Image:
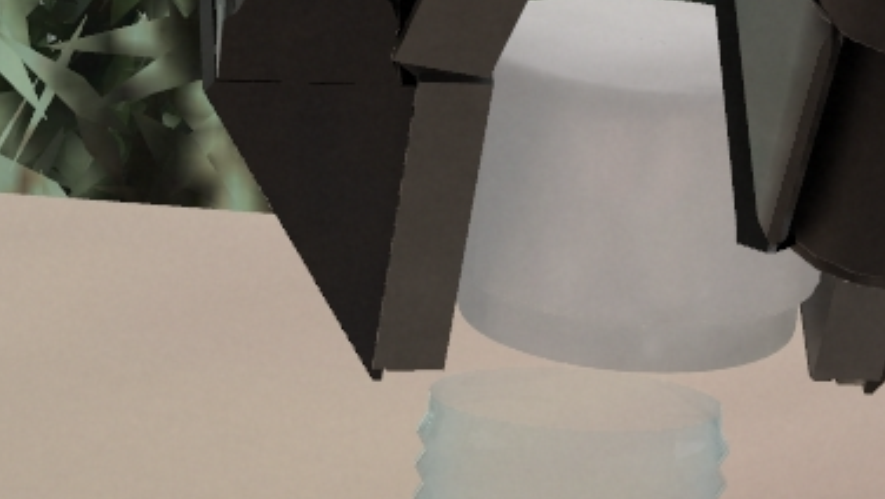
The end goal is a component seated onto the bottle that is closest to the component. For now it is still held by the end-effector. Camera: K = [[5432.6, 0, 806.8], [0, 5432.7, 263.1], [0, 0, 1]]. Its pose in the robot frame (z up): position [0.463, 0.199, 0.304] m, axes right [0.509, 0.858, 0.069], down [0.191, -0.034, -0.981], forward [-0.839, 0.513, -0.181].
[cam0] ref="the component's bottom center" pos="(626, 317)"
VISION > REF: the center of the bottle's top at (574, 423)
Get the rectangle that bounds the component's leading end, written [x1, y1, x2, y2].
[456, 262, 794, 374]

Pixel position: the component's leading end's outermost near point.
(622, 373)

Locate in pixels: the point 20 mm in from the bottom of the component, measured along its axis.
(645, 93)

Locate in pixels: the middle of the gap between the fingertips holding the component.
(616, 253)

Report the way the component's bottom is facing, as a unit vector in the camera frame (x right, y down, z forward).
[-0.09, 0.95, 0.31]

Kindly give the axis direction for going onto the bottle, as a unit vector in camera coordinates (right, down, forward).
[-0.07, 0.98, 0.18]

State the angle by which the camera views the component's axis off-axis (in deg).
71 degrees

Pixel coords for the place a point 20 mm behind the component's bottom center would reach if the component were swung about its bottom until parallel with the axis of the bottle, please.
(641, 86)

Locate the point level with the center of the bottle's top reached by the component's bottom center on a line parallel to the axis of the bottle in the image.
(619, 424)

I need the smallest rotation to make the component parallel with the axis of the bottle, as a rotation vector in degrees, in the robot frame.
[-3, -7, 0]

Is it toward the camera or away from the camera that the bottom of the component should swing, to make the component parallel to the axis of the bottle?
toward

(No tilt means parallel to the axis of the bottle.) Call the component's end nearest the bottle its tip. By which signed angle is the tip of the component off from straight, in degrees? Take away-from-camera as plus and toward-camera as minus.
+8°

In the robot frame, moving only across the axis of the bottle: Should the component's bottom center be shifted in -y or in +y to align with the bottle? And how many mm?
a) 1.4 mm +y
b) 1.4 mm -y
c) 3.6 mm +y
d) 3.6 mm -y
d

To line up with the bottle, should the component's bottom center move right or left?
left

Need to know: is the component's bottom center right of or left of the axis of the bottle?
right

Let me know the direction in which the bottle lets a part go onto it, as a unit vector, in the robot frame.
[0.00, 0.00, -1.00]

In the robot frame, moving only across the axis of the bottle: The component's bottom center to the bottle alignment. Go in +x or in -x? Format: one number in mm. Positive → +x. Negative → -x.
-1.5

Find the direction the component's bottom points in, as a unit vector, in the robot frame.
[-0.12, 0.05, -0.99]
